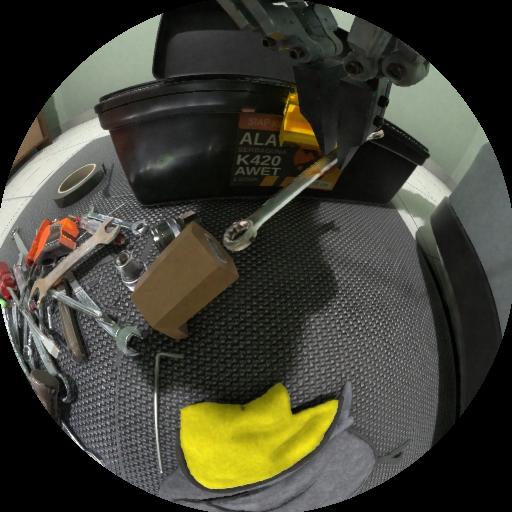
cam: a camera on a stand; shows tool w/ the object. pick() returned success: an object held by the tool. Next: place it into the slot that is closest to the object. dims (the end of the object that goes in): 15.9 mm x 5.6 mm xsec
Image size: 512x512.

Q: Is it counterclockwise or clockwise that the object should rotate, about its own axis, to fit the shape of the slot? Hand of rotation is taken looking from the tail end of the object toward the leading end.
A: counterclockwise
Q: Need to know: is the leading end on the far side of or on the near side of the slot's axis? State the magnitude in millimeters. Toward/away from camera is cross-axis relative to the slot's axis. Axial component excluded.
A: near side, 1 mm
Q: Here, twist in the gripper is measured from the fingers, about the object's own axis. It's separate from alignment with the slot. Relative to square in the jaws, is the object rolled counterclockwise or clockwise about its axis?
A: clockwise
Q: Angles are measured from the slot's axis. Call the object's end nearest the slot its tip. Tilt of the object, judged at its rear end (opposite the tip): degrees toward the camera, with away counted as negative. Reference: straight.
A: -8°
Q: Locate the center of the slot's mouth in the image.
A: (215,247)
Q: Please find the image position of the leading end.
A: (225,246)
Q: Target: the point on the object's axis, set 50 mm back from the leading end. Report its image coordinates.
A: (305,180)
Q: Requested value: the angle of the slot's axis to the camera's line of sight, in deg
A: 77°
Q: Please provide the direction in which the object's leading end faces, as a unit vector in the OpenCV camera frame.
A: [-0.75, 0.66, -0.06]
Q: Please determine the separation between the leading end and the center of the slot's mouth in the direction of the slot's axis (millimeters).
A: 4 mm
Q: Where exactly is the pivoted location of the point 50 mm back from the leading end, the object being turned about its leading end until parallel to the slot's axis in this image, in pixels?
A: (310,176)
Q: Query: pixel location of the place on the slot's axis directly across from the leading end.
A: (222,241)
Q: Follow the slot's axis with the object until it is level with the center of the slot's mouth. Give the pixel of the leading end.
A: (218,252)
